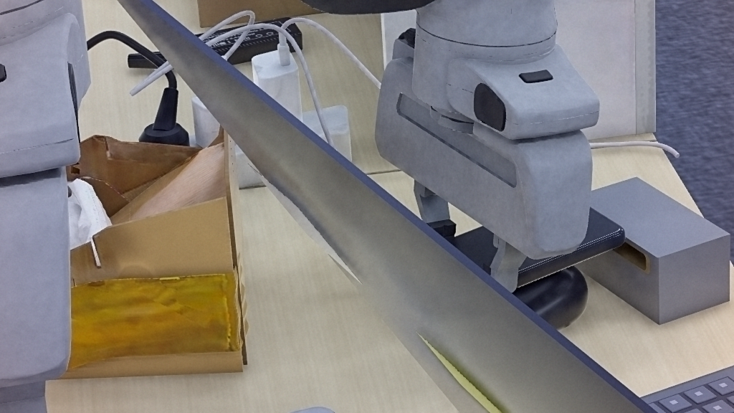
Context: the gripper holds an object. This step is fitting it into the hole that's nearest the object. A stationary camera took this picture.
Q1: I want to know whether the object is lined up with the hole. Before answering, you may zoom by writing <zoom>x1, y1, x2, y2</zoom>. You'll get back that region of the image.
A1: <zoom>390, 60, 670, 340</zoom>
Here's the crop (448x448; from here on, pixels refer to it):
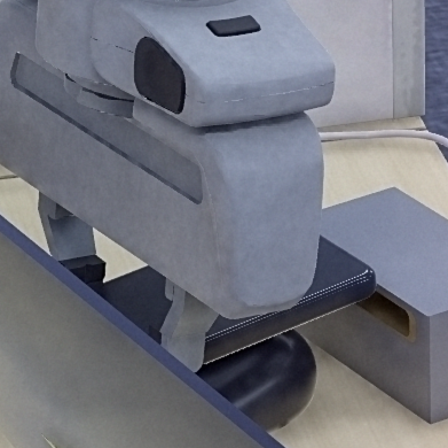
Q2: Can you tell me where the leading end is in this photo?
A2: (334, 250)
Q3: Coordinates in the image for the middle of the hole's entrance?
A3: (358, 292)
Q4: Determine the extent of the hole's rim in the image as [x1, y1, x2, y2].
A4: [309, 247, 409, 339]
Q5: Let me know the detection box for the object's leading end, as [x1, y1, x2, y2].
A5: [291, 216, 378, 285]
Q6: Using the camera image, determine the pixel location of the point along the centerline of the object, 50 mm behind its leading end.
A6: (235, 289)
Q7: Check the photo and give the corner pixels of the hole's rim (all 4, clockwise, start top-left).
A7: (309, 247), (409, 312), (409, 339), (310, 272)
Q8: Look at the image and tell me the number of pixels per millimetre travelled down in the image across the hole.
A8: 2.4
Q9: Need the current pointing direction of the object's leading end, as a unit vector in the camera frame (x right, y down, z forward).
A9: [0.86, -0.33, 0.40]
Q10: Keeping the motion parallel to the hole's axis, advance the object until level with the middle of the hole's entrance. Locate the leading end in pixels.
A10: (339, 248)
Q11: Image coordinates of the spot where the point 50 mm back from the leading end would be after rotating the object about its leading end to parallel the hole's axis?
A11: (233, 282)
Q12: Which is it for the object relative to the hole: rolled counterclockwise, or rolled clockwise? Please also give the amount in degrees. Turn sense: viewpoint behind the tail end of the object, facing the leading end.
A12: 0°
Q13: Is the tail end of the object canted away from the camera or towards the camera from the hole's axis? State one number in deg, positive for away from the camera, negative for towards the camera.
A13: 1
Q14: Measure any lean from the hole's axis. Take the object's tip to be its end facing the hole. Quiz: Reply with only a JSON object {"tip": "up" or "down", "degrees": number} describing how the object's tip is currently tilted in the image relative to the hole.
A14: {"tip": "up", "degrees": 4}
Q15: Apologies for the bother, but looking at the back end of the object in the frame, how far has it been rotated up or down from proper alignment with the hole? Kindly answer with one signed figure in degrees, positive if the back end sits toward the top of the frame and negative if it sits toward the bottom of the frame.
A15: -4°
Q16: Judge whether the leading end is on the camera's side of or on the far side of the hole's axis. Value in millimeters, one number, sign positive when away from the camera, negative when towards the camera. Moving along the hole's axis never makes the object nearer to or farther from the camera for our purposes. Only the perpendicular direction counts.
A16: 3.7
